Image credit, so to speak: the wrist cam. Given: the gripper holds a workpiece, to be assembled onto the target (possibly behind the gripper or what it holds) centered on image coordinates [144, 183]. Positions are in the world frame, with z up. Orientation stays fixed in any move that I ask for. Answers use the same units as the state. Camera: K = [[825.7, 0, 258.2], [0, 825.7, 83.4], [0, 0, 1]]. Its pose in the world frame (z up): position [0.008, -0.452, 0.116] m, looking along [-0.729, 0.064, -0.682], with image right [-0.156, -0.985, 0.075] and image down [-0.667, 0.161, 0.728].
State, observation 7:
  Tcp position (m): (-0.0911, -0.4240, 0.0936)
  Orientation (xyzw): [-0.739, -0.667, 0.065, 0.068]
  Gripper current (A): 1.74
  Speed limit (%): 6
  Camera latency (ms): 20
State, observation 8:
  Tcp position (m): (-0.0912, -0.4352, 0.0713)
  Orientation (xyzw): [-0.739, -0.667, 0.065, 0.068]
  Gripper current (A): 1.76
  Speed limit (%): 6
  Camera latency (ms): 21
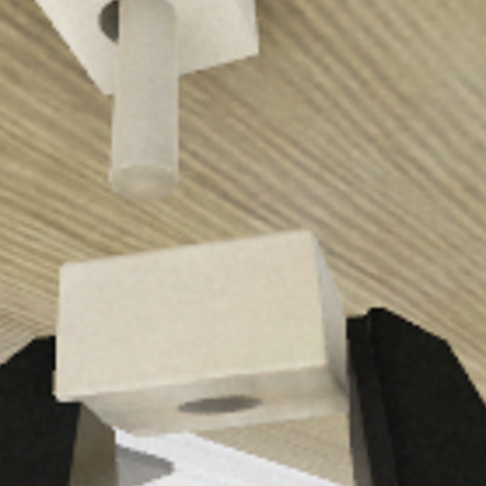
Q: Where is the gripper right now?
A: (-0.0912, -0.4352, 0.0713)
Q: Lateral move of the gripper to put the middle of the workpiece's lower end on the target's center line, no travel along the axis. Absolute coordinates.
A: (-0.0861, -0.4273, 0.0713)
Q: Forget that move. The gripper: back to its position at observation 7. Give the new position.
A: (-0.0911, -0.4240, 0.0936)
